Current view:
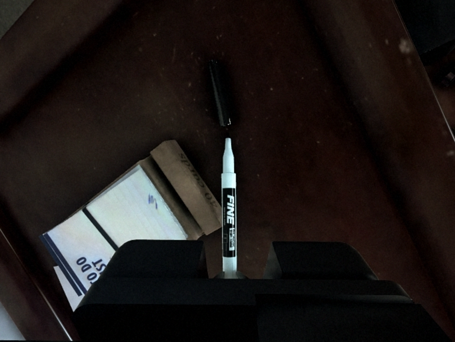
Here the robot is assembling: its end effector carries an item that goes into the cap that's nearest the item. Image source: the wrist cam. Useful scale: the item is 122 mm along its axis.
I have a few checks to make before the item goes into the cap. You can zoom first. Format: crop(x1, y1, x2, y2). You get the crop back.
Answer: crop(160, 100, 260, 200)
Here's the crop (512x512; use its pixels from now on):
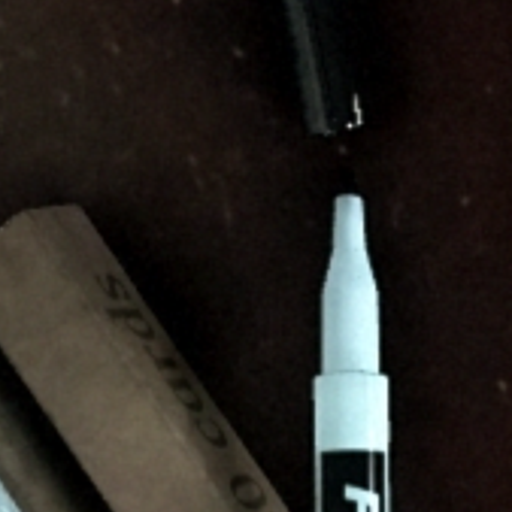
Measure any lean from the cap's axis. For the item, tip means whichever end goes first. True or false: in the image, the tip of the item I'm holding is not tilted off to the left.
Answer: True
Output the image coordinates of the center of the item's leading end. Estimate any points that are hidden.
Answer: [348, 166]
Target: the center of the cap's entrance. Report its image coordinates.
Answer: [340, 131]
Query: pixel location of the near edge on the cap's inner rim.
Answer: [340, 130]
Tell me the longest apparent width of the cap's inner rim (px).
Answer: 60 px
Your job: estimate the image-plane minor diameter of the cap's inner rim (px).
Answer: 3 px
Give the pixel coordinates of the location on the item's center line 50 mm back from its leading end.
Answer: [352, 489]
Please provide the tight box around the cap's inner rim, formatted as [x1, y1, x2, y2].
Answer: [310, 124, 369, 137]
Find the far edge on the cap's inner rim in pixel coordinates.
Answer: [340, 132]
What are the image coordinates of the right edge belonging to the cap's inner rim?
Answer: [370, 125]
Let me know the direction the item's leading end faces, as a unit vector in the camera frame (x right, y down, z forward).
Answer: [-0.01, -0.99, 0.17]
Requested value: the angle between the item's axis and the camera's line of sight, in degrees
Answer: 69.8 degrees
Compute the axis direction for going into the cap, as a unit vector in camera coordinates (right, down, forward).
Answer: [-0.21, -0.96, -0.17]
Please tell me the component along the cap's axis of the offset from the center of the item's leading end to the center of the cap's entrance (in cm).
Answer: 0.52 cm
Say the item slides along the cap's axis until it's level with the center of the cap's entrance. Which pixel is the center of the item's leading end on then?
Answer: [341, 132]
